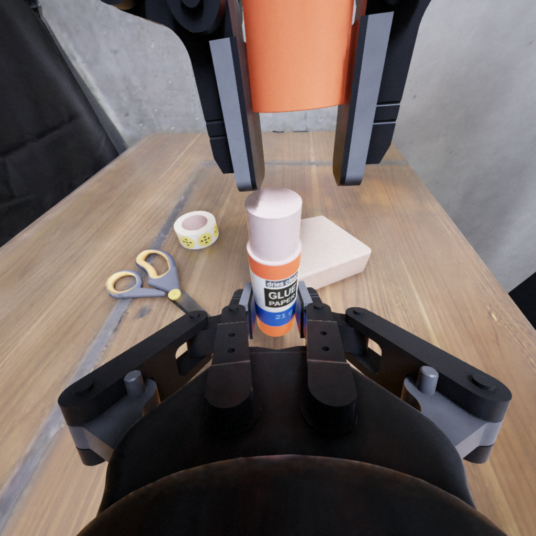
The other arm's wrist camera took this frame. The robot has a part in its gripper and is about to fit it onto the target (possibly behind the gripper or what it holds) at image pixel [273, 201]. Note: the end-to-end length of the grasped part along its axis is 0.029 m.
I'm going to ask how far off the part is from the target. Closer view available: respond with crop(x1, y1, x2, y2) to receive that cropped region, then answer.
crop(160, 0, 470, 310)
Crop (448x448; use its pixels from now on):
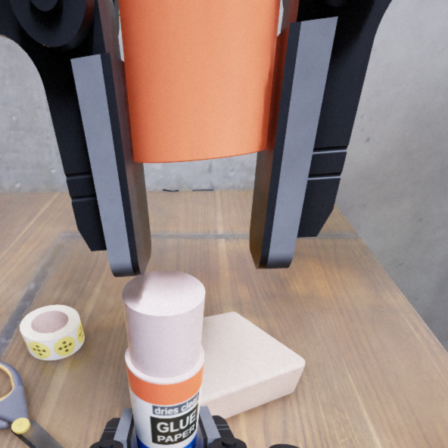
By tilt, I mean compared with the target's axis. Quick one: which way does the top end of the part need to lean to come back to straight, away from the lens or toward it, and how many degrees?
Toward the lens, 8.7°
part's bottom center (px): [198, 154]
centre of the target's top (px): [163, 290]
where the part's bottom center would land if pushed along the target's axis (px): [191, 291]
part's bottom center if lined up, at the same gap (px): [160, 154]
